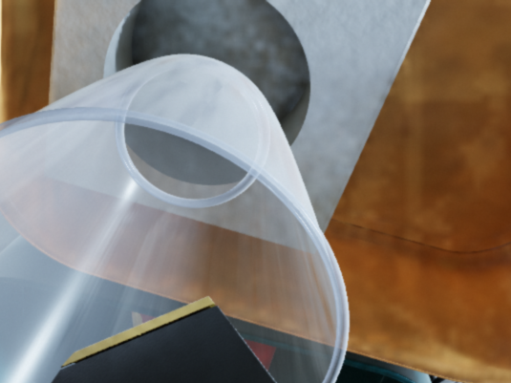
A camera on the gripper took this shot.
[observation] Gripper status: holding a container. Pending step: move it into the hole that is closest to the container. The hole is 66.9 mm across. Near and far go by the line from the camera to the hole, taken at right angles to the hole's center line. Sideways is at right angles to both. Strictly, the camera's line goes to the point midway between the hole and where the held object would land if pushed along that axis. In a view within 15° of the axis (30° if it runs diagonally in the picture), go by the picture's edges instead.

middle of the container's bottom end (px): [191, 136]
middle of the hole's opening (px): [203, 93]
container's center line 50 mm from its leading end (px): [162, 211]
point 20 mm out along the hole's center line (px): [192, 118]
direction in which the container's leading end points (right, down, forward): [0.18, -0.56, 0.81]
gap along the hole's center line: 13 mm
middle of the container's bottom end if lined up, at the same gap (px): [196, 109]
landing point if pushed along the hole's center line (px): [198, 119]

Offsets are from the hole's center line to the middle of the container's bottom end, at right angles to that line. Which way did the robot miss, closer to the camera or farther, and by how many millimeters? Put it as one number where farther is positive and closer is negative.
+9 mm

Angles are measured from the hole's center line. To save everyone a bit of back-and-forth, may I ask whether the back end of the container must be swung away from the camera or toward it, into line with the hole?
Away

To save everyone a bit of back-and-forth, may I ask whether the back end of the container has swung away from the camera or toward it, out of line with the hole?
Toward

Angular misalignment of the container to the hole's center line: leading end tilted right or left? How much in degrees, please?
left, 1°
